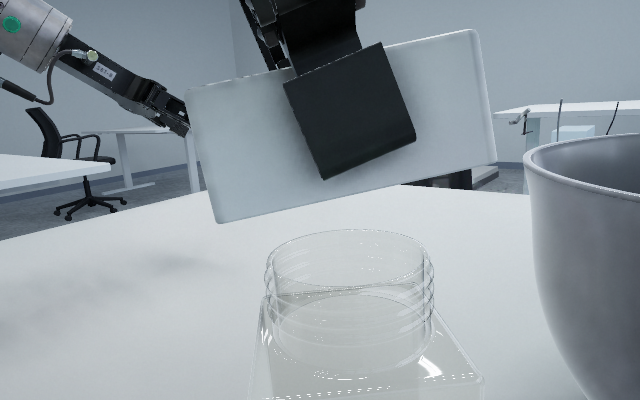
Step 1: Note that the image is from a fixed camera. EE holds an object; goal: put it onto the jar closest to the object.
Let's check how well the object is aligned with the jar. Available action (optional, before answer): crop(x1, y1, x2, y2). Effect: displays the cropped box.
crop(150, 10, 540, 400)
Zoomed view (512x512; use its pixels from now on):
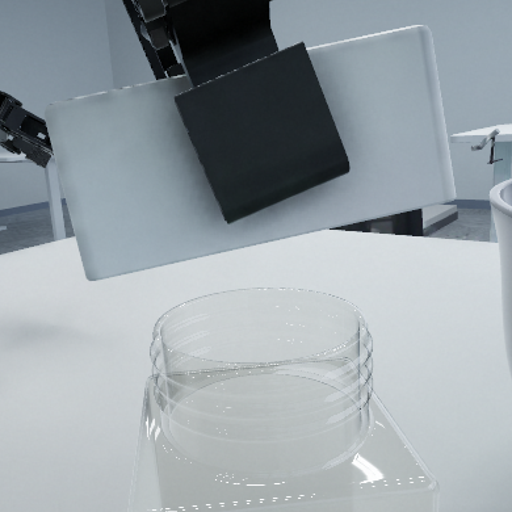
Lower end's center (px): (252, 223)
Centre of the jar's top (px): (258, 319)
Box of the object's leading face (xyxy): [83, 188, 463, 283]
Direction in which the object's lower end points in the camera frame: [0.21, 0.97, 0.15]
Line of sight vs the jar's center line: 69°
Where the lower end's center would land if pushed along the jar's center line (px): (258, 327)
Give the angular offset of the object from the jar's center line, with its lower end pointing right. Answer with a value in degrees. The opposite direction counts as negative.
9
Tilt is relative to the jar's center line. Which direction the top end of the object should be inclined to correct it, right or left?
It should be inclined to the right.
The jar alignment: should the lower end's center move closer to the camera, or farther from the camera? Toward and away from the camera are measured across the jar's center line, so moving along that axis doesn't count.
Farther
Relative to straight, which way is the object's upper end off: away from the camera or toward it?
Its upper end is off away from the camera.
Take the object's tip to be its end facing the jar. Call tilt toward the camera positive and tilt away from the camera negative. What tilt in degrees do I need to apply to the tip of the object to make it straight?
-4°
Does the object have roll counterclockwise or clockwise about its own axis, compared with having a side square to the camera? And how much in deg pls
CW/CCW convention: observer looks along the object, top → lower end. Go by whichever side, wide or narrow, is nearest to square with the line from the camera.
Counterclockwise, 5°
